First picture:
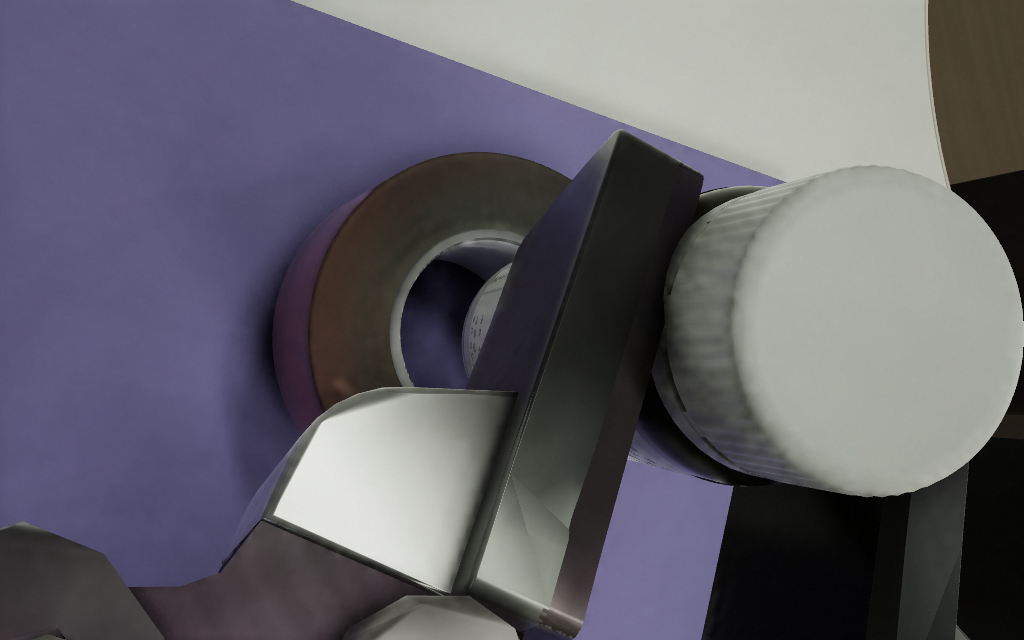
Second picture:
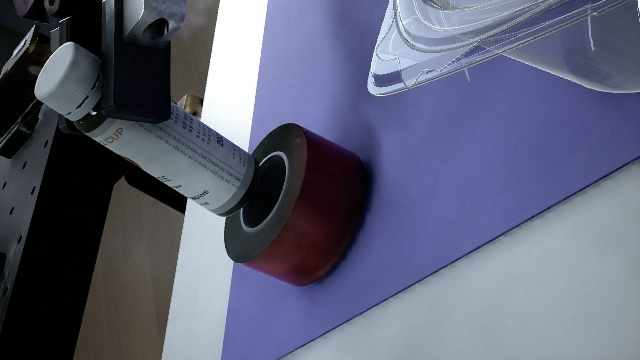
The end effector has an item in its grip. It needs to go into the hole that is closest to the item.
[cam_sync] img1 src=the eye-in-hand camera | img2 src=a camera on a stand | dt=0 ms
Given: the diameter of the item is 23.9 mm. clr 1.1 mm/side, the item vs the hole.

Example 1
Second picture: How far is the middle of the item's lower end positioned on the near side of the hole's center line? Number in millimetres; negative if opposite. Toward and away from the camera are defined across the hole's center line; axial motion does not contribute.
-4.0
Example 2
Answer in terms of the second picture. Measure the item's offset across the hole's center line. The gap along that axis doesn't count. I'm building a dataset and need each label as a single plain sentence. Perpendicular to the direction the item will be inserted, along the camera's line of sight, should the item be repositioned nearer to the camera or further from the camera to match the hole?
It should be repositioned nearer to the camera.
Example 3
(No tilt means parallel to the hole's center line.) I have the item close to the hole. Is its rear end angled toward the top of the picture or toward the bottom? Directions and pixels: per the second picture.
Top
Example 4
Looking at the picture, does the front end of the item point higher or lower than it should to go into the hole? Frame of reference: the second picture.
lower
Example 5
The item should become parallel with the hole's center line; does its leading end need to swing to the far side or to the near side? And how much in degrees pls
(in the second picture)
near side, 6°
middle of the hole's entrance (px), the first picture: (493, 335)
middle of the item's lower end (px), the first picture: (545, 344)
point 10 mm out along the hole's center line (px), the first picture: (524, 332)
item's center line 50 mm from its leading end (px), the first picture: (700, 338)
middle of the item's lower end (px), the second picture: (238, 188)
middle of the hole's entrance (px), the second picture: (263, 191)
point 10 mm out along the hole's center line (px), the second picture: (239, 180)
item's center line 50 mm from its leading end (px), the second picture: (124, 114)
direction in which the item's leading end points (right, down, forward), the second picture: [0.70, 0.48, 0.53]
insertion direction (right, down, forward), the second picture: [0.82, 0.37, 0.45]
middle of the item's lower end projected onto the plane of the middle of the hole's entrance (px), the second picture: (256, 195)
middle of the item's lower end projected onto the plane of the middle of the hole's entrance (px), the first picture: (523, 345)
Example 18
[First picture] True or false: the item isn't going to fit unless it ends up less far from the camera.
True
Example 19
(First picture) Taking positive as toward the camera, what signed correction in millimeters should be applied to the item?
+4.4 mm
